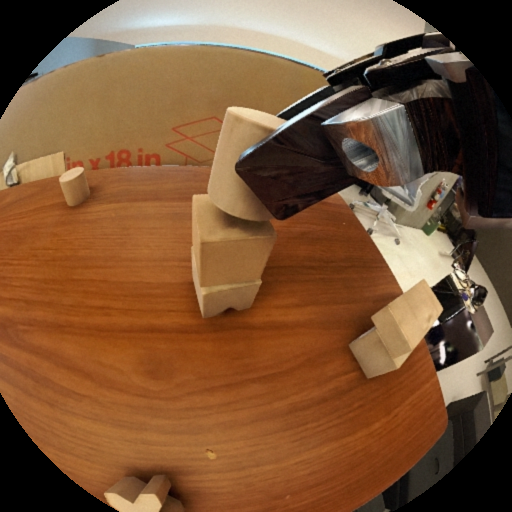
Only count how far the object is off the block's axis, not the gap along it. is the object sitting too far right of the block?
yes
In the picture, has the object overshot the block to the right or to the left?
It has overshot to the right.
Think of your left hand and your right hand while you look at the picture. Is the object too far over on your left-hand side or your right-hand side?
It's too far over on the right-hand side.
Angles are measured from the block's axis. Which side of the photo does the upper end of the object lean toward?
The right.
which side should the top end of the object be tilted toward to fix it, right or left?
left
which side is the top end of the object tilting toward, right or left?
right
